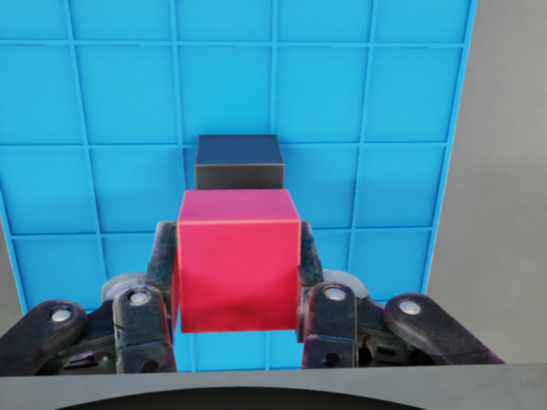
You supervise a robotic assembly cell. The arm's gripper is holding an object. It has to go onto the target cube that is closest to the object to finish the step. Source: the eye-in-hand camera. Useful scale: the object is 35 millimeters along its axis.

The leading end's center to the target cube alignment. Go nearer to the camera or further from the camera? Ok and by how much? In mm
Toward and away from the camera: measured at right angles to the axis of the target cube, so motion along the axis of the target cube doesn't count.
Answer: 1.9 mm further
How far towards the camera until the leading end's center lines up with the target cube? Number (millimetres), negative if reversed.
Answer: -1.9
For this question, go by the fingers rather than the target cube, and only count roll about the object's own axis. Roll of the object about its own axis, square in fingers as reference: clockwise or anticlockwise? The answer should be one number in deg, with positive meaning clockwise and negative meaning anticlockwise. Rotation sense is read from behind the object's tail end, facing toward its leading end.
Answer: 0.1
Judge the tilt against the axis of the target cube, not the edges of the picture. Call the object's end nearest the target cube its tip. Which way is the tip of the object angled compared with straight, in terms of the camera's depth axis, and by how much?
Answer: Away from the camera, 10.3°
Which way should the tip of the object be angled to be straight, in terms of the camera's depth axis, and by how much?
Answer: Toward the camera, 10.3°
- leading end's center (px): (237, 237)
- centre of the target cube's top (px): (240, 204)
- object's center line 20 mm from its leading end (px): (238, 259)
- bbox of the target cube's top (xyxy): [193, 163, 285, 243]
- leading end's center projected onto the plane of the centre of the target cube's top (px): (235, 200)
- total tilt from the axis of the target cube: 10.3°
